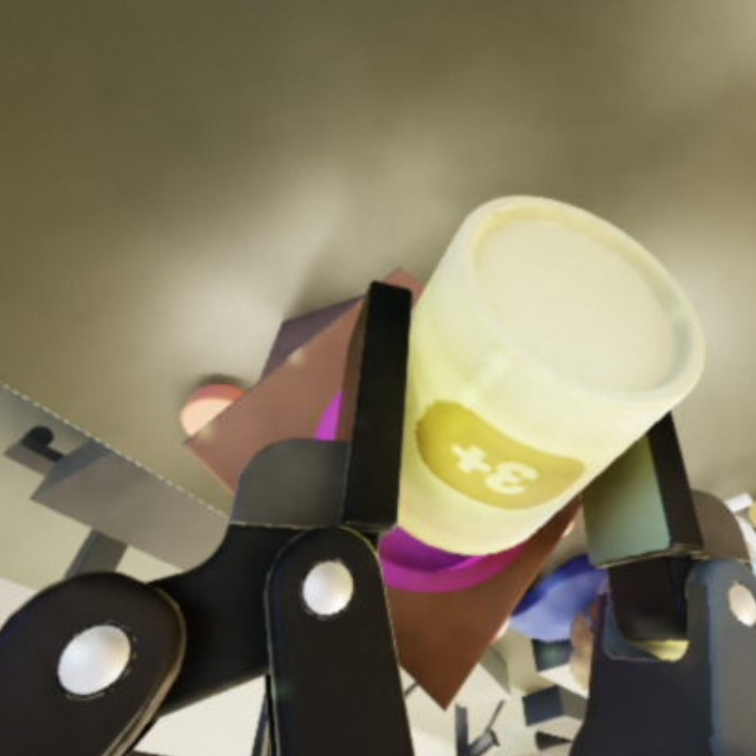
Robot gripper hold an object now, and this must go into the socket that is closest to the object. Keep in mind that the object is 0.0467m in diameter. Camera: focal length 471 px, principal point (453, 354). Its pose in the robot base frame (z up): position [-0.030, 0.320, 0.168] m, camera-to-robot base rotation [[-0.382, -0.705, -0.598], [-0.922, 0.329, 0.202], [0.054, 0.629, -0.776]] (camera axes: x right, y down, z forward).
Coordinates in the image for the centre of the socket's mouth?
(433, 459)

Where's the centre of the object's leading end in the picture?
(463, 440)

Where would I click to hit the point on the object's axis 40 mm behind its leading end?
(554, 325)

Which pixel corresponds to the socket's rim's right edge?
(532, 463)

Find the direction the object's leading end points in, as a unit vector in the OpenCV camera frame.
[-0.33, 0.57, 0.75]

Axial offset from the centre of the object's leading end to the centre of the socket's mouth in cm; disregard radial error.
1.7 cm

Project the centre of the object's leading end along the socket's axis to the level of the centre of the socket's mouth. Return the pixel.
(449, 458)

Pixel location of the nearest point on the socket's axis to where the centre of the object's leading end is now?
(445, 440)

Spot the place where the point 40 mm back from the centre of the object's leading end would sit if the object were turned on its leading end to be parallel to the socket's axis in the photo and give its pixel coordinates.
(518, 364)

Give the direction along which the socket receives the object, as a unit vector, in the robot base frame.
[-0.76, 0.48, -0.43]

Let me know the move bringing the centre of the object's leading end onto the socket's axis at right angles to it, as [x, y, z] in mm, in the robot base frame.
[2.0, 3.4, 0.3]

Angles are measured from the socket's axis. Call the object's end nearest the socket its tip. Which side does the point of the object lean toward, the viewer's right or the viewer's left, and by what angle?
The viewer's left, 10°

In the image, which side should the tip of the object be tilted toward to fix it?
Right

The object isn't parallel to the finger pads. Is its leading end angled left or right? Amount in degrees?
right, 2°

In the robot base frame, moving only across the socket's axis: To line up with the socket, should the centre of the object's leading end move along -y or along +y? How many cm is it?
+y, 0.3 cm

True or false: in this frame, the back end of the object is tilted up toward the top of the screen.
True

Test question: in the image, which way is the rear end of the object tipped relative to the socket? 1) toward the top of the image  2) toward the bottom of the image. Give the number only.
1

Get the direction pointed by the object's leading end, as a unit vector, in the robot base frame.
[-0.72, 0.65, -0.24]
